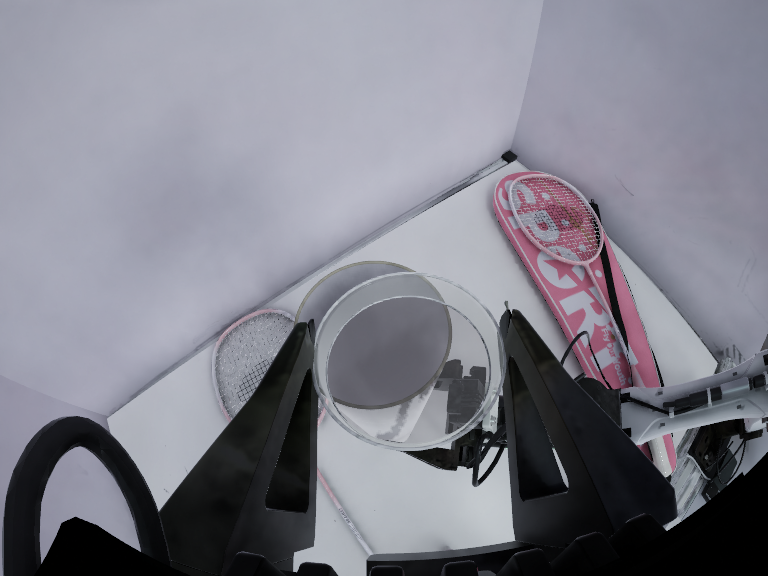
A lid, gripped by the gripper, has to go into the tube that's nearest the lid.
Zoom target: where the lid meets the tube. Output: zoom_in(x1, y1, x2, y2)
zoom_in(170, 136, 610, 576)
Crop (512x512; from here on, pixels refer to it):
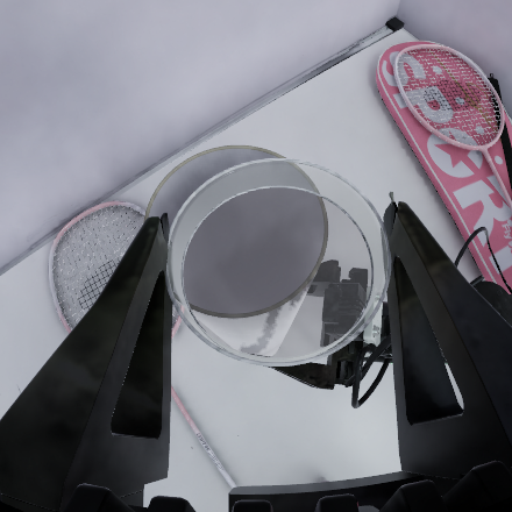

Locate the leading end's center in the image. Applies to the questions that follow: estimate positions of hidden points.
(277, 267)

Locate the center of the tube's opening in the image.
(233, 223)

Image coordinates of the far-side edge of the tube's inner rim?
(228, 147)

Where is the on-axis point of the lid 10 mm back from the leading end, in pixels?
(277, 254)

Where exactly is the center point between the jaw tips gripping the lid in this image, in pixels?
(276, 224)

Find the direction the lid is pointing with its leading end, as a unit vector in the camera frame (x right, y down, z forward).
[0.06, 0.58, 0.81]

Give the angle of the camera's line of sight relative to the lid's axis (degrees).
22

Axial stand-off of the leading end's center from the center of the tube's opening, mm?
5 mm

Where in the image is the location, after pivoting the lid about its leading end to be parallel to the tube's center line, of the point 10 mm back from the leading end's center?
(278, 257)

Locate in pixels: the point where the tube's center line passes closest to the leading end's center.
(232, 218)

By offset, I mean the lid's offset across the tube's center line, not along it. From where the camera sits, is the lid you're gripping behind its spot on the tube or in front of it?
In front

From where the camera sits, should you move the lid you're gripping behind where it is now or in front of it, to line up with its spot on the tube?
Behind

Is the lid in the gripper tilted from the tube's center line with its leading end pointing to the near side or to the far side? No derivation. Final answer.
Near side

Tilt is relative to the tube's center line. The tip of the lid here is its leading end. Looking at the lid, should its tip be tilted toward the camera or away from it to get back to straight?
away

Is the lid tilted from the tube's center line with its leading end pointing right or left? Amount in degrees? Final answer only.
0°
